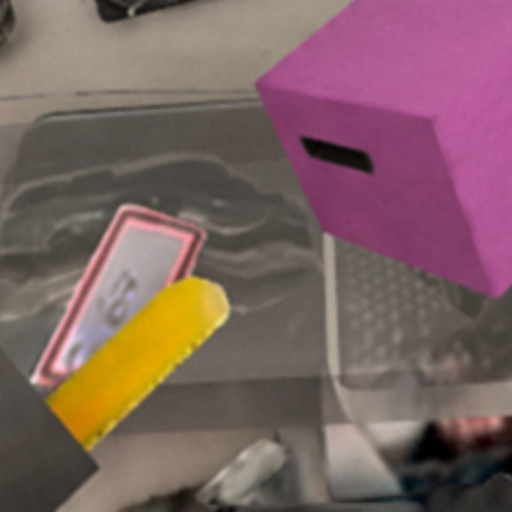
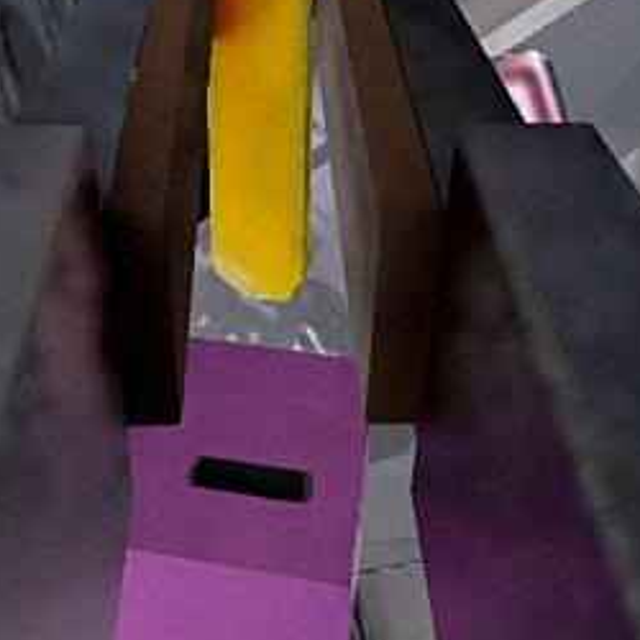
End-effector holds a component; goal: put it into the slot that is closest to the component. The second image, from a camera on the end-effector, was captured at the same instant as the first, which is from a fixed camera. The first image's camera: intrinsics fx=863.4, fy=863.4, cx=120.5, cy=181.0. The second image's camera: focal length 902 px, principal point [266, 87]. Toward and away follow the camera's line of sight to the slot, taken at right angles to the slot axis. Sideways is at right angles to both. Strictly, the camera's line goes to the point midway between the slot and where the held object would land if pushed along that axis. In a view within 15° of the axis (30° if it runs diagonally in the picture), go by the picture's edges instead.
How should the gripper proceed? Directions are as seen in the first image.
Twist the component 15° anticlockwise, as seen from its back end. Move the component 2.7 mm toward the top of the picture and 3.0 mm nearer to the camera. Then slide it straight in.
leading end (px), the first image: [217, 283]
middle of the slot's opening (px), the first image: [335, 154]
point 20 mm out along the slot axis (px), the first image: [249, 231]
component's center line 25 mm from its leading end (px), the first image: [98, 394]
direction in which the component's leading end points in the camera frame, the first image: [0.73, -0.63, 0.26]
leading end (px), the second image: [256, 298]
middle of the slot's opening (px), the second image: [250, 479]
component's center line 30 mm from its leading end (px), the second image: [253, 74]
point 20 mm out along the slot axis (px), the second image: [245, 375]
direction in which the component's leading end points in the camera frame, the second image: [0.01, 0.86, 0.51]
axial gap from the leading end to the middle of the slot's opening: 28.6 mm
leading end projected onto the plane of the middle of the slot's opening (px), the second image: [262, 453]
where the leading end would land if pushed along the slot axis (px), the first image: [340, 172]
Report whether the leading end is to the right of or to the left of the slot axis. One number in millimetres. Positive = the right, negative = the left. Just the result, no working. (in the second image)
1.6
